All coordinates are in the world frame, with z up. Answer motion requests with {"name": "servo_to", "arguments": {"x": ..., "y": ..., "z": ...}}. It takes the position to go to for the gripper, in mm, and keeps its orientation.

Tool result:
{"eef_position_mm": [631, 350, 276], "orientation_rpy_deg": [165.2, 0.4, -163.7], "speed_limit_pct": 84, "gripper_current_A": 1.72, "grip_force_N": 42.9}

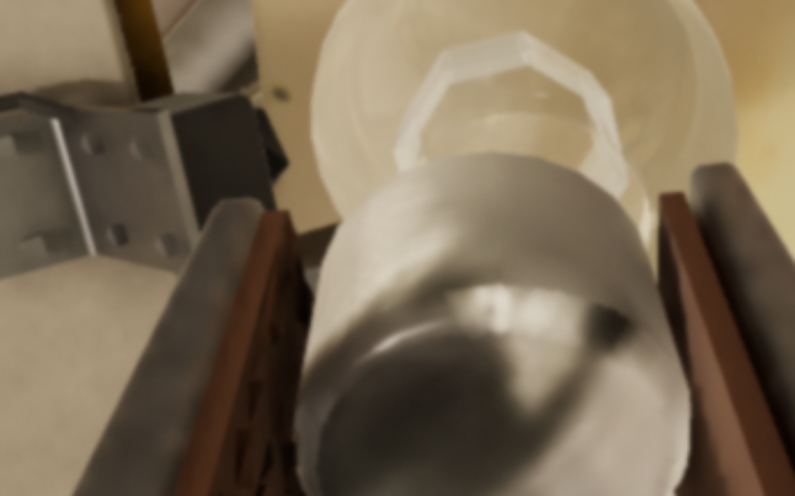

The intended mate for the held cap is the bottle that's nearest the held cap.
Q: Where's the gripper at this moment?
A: [631, 350, 276]
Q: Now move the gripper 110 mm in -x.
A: {"name": "servo_to", "arguments": {"x": 521, "y": 350, "z": 276}}
